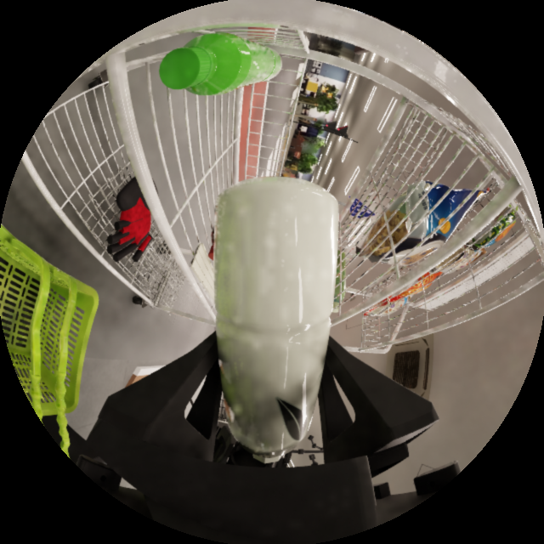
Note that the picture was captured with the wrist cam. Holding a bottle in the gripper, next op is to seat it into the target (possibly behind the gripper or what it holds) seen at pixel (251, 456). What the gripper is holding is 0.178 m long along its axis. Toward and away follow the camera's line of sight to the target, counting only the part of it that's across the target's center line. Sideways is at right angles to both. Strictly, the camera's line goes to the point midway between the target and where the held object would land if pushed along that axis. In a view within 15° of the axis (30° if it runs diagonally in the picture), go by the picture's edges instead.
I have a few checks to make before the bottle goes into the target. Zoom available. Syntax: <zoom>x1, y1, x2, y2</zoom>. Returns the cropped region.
<zoom>210, 360, 350, 500</zoom>
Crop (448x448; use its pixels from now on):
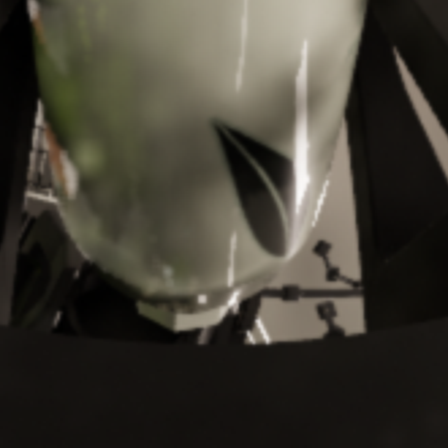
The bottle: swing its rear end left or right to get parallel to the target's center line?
Right
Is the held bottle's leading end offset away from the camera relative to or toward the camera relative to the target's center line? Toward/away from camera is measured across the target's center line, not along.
Away
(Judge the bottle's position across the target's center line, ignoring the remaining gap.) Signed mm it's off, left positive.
-9.1 mm
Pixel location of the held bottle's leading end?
[184, 289]
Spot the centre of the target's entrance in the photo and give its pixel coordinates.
[131, 309]
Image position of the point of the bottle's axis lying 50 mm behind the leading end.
[188, 179]
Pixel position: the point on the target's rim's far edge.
[154, 271]
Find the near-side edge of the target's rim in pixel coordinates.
[105, 348]
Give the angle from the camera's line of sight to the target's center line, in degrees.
27°
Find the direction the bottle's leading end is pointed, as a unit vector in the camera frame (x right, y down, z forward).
[-0.03, 0.99, 0.13]
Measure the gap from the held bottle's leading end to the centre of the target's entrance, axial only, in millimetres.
5.6 mm
